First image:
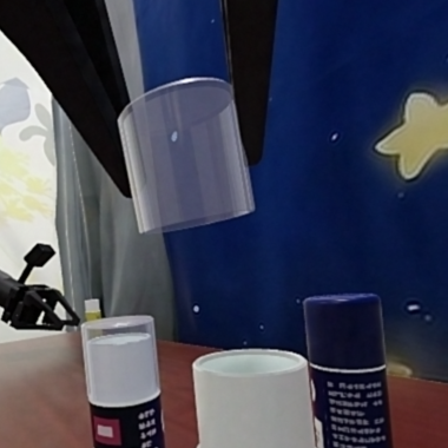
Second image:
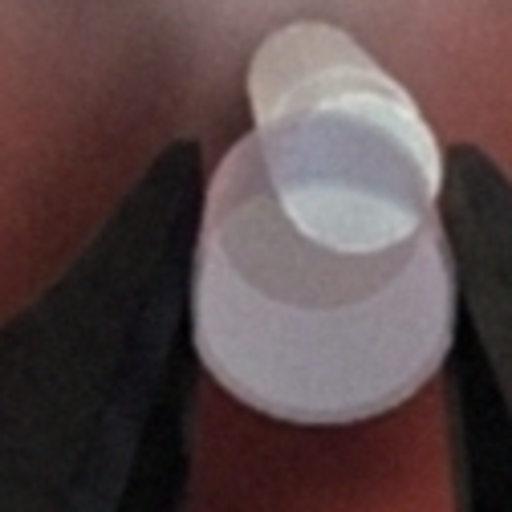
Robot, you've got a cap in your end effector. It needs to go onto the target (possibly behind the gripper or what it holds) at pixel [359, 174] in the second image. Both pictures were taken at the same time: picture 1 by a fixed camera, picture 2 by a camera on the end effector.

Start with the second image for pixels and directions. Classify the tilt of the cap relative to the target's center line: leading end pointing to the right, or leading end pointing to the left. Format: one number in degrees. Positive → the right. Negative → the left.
4.1
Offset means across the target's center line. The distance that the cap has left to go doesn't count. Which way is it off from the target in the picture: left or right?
Left
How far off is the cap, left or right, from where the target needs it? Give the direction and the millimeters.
8.1 mm left
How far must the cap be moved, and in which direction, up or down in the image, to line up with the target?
2.1 mm down
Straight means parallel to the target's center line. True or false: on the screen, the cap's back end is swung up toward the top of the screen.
False
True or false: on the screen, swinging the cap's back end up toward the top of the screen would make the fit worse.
False
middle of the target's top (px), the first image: (247, 360)
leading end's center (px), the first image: (195, 223)
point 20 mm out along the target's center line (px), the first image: (238, 264)
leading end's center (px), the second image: (319, 216)
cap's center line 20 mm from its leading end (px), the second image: (323, 289)
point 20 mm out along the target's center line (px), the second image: (379, 211)
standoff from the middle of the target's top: 30.0 mm
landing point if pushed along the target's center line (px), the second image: (300, 160)
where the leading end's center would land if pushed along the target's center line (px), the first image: (208, 359)
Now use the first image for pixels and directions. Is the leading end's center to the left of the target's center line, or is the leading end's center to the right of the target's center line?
left
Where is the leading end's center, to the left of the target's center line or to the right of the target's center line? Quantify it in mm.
left, 8.0 mm
